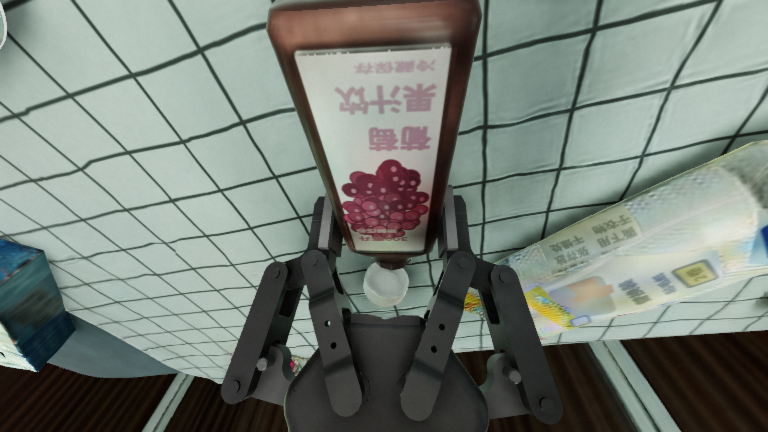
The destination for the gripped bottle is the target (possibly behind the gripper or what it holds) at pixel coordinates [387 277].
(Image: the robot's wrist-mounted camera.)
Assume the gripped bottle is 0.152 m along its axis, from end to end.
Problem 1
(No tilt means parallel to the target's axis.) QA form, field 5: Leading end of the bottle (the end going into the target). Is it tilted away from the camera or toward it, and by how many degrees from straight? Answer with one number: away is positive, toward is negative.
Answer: 16°

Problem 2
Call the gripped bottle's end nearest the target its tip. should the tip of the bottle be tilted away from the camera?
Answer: no

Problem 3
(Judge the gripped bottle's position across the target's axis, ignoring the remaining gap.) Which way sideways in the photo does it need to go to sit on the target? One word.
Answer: right

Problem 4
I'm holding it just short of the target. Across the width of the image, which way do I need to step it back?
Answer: To the right.

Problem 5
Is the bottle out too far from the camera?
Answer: Yes

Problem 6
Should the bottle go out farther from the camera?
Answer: No

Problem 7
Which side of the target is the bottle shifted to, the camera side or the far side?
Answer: The far side, 3 mm.

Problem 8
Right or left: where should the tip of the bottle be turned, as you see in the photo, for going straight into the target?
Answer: left

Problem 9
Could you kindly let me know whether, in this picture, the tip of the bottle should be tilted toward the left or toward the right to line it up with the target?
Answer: The tip should be tilted toward the left.
